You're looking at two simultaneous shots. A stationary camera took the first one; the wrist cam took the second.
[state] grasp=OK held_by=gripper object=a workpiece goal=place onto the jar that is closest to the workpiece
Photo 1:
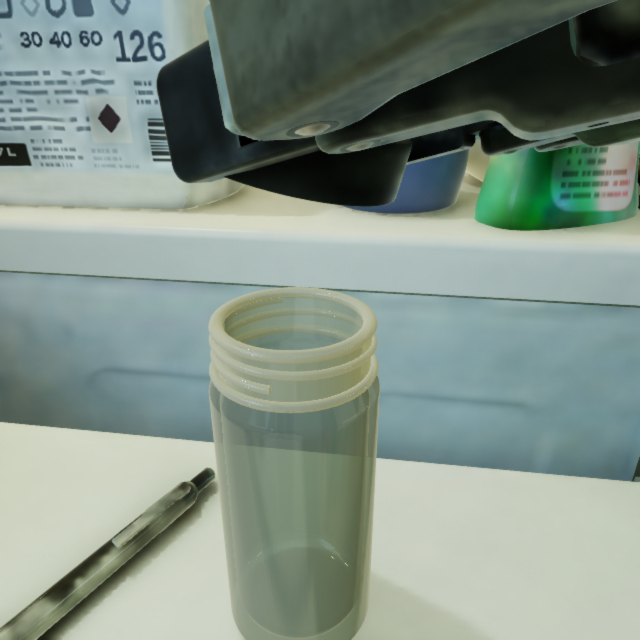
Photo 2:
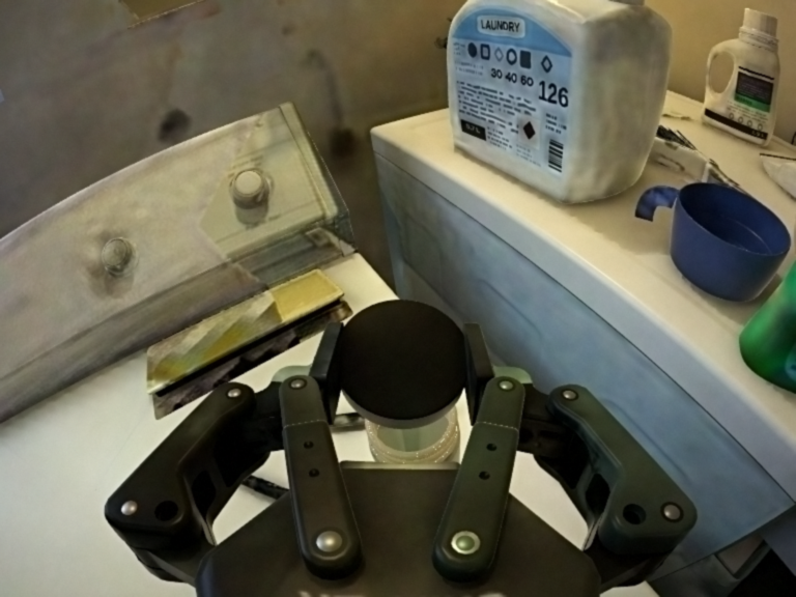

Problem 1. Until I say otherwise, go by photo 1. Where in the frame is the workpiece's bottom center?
[289, 169]
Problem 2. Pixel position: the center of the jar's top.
[293, 314]
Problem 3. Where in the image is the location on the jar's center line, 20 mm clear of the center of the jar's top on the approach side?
[291, 240]
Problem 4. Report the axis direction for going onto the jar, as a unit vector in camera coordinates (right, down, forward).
[0.01, 0.91, 0.42]
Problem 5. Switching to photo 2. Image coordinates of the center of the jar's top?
[410, 416]
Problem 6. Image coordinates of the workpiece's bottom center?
[401, 369]
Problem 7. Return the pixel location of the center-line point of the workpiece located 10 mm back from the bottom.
[402, 358]
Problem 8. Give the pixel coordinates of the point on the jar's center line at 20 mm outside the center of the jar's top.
[406, 392]
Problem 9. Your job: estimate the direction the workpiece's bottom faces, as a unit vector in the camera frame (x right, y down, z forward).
[0.00, 0.57, 0.82]
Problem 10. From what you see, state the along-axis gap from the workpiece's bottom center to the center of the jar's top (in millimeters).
37.0 mm
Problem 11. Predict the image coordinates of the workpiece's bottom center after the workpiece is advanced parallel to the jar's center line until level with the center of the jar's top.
[410, 416]
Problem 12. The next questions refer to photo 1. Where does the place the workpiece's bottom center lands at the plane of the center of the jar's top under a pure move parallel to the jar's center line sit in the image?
[293, 314]
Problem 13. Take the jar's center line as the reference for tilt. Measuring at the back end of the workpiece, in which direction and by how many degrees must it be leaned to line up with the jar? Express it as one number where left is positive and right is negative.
+14.2°
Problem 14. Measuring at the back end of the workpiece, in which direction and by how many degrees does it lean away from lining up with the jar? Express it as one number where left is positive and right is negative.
-14.2°
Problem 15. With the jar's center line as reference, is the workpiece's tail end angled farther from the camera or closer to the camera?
closer
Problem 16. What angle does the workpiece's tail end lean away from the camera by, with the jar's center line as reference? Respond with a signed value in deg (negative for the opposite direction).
-3.0
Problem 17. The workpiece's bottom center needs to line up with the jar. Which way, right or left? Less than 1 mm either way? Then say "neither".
neither
